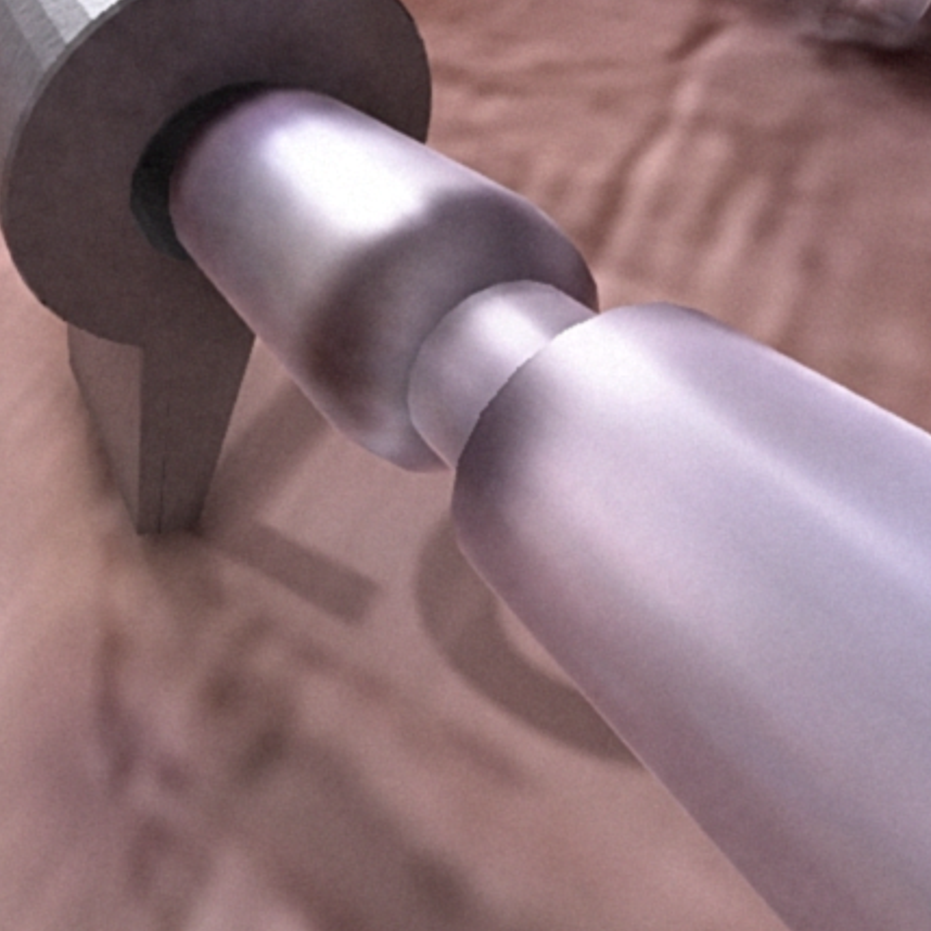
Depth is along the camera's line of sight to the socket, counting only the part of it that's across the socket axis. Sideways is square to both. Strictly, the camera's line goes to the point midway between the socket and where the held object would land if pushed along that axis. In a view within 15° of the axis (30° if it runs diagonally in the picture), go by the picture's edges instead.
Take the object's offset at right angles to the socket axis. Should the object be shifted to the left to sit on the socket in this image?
Yes
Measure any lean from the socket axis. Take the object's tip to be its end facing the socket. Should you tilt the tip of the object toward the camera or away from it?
toward
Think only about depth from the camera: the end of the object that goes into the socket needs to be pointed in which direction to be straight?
Toward the camera
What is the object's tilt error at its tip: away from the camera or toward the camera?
The tip is off by 14° away from the camera.
